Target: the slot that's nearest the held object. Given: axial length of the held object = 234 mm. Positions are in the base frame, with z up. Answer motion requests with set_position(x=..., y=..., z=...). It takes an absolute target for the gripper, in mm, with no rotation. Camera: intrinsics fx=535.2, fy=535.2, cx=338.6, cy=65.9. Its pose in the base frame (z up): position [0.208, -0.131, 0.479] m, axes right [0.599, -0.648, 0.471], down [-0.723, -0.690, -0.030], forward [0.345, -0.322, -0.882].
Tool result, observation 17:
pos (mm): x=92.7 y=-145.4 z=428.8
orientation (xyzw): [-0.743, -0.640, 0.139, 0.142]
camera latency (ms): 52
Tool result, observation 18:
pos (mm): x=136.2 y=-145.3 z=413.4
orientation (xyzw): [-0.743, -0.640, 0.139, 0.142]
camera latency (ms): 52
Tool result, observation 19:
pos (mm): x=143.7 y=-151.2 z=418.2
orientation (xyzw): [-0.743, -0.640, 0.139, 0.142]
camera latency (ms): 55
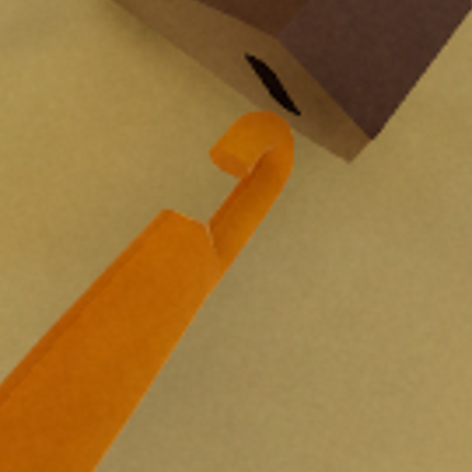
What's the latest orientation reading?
[-0.743, -0.640, 0.139, 0.142]

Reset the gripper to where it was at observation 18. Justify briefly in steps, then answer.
Now at x=143.7 y=-151.2 z=418.2
Move by x=-7.5 y=5.9 z=-4.8
x: 143.7 - 7.5 = 136.2
y: -151.2 + 5.9 = -145.3
z: 418.2 - 4.8 = 413.4
Answer: set_position(x=136.2, y=-145.3, z=413.4)
